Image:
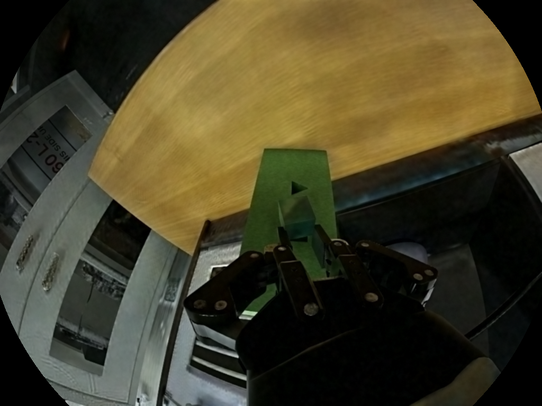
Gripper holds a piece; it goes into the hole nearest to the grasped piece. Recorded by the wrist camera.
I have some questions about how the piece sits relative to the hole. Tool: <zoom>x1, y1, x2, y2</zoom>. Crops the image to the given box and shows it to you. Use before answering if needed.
<zoom>240, 190, 340, 290</zoom>
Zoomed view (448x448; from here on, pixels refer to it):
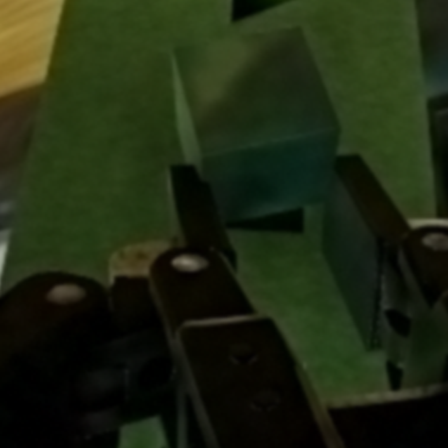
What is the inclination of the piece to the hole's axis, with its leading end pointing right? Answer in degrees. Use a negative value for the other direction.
0
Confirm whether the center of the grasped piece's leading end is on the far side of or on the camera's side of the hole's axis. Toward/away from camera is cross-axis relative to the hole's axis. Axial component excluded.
Camera's side
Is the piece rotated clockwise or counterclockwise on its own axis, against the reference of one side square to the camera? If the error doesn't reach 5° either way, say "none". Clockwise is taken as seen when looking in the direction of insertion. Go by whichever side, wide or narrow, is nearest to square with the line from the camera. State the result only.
Counterclockwise
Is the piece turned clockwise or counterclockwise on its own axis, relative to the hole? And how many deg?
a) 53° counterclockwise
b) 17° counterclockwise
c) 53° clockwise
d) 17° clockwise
b
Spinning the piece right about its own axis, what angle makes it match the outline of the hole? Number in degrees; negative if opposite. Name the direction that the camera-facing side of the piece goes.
-17
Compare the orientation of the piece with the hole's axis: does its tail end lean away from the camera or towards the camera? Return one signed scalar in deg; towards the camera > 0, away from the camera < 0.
-1
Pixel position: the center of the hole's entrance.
[248, 176]
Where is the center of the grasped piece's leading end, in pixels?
[250, 163]
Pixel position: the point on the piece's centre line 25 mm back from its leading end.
[254, 86]
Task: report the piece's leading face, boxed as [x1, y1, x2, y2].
[176, 104, 327, 228]
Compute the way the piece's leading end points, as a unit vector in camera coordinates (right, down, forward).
[0.07, 0.65, 0.76]
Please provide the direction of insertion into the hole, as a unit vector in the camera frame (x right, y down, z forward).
[0.07, 0.64, 0.76]
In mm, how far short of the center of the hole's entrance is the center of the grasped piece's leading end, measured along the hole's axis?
18.4 mm
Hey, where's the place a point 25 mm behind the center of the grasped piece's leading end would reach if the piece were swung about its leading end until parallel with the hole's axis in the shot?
[254, 87]
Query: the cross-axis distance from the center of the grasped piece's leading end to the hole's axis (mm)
8.6 mm
